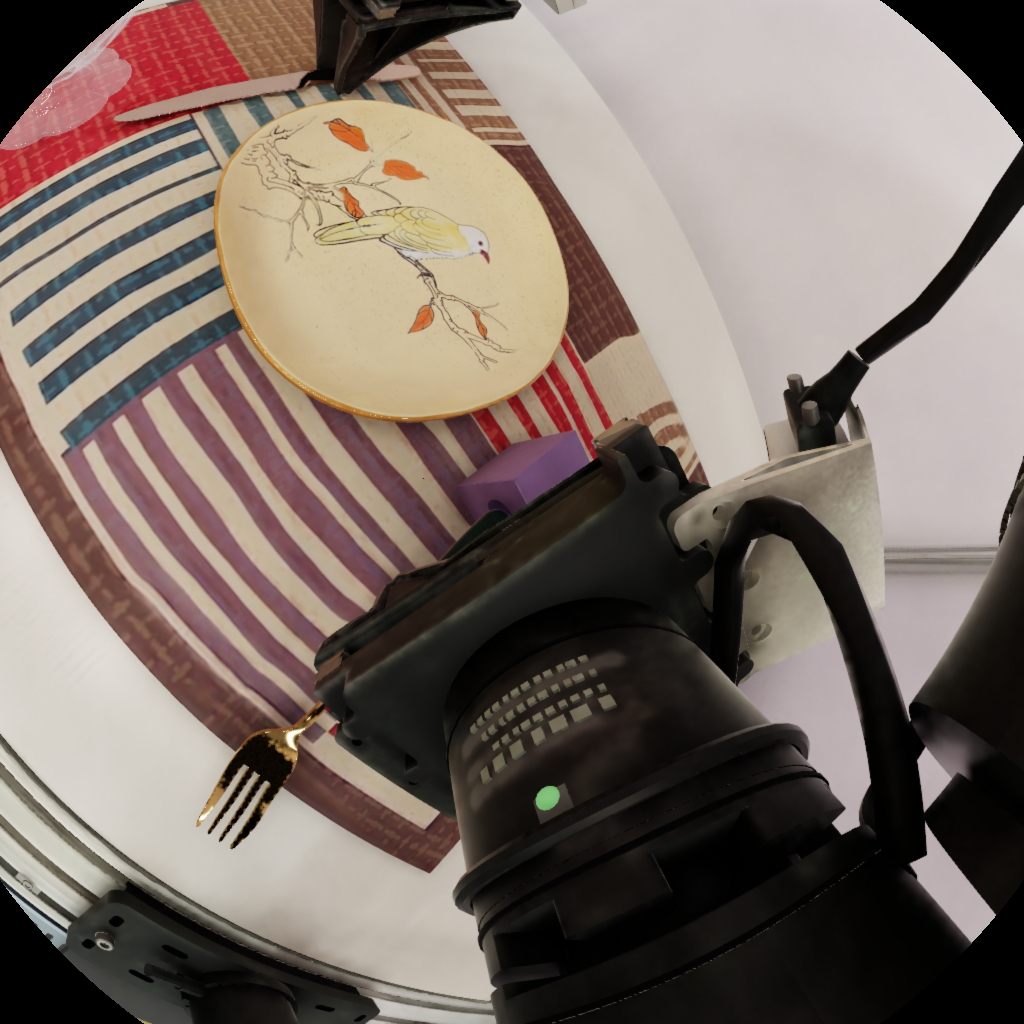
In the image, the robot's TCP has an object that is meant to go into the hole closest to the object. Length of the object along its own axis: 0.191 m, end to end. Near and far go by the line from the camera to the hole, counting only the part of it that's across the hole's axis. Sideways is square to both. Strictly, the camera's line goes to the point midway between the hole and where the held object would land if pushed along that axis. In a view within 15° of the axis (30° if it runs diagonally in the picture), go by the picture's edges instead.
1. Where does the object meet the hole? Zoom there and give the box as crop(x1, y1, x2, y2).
crop(450, 470, 550, 570)
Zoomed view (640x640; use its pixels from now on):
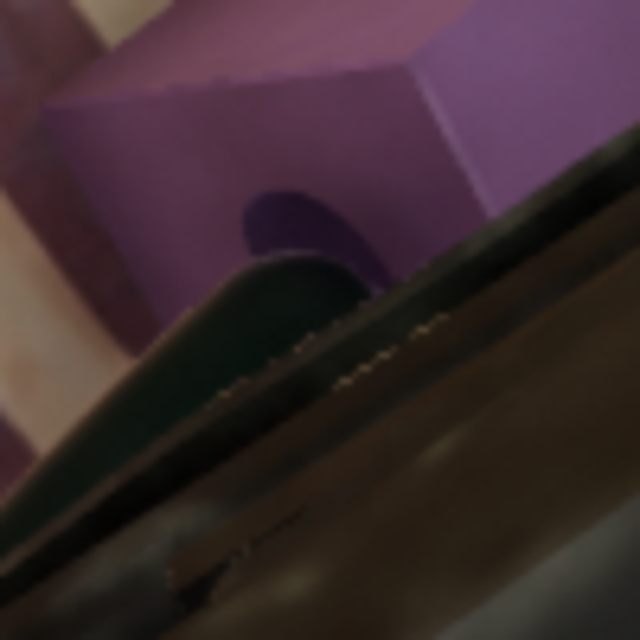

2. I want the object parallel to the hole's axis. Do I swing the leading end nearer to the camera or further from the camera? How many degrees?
3° further

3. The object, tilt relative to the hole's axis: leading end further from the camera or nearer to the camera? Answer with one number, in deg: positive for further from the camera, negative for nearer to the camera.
-3

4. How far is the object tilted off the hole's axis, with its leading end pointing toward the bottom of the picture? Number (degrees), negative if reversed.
-5

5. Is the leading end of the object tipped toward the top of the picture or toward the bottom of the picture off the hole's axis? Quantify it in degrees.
5° up

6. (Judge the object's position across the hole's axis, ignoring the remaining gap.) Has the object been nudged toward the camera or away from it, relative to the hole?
Toward it

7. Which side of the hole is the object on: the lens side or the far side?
the lens side

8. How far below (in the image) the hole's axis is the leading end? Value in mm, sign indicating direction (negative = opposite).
0

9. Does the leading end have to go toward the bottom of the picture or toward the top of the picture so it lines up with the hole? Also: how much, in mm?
0 mm
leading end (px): [360, 288]
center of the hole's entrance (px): [341, 307]
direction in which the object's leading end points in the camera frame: [0.61, -0.64, 0.46]
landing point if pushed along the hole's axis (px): [374, 275]
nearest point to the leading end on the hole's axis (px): [327, 319]
